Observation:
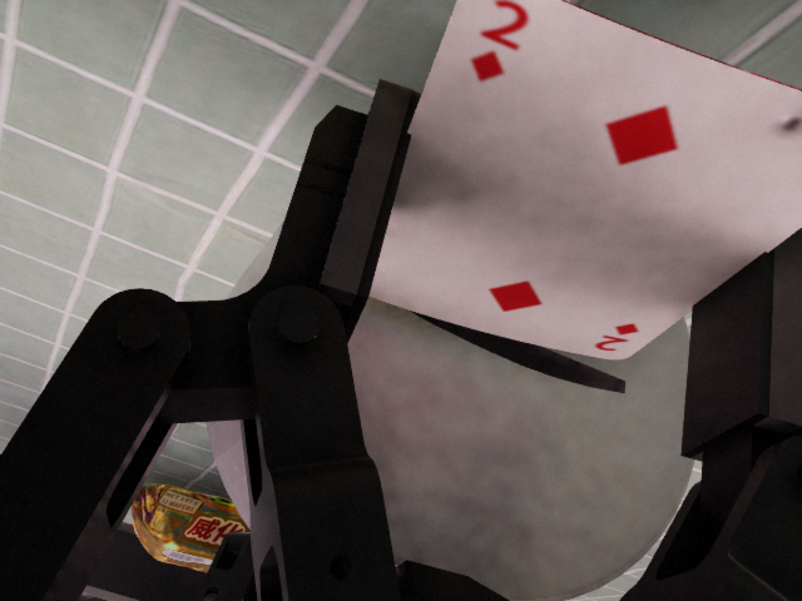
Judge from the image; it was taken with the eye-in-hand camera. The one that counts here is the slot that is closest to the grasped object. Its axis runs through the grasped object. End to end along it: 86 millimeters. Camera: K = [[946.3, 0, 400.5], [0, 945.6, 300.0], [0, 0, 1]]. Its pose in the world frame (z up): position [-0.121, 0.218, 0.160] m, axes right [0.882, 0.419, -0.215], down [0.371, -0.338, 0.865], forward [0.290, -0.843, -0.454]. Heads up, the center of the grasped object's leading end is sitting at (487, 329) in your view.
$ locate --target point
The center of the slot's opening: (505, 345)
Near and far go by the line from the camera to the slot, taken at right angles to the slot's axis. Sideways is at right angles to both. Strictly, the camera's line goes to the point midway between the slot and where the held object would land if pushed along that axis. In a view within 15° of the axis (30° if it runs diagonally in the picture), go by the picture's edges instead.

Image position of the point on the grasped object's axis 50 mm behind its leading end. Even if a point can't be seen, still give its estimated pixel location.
(583, 205)
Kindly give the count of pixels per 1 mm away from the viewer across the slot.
3.9
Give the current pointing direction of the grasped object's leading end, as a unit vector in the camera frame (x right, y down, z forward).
[-0.20, 0.39, 0.90]
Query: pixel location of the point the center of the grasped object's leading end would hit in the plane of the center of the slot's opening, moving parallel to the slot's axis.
(465, 342)
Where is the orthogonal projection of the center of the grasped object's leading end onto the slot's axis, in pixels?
(527, 332)
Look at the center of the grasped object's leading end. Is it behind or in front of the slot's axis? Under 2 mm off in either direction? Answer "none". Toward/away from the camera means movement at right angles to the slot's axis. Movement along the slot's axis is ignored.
In front
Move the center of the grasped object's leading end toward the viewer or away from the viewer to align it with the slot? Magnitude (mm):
Away, 8.0 mm
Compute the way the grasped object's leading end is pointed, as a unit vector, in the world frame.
[0.23, -0.97, -0.02]
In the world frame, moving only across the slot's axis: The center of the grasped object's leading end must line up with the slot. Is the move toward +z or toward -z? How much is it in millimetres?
-z, 2.9 mm
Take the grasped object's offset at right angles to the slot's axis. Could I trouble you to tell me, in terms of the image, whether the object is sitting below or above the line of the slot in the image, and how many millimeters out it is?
Above, 4.6 mm
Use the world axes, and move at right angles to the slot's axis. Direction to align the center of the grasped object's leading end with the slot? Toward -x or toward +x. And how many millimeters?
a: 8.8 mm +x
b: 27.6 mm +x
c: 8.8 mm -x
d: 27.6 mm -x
a
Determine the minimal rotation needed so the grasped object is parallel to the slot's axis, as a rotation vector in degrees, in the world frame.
[-1, 0, -13]
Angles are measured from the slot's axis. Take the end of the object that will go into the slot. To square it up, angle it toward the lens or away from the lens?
Toward the lens
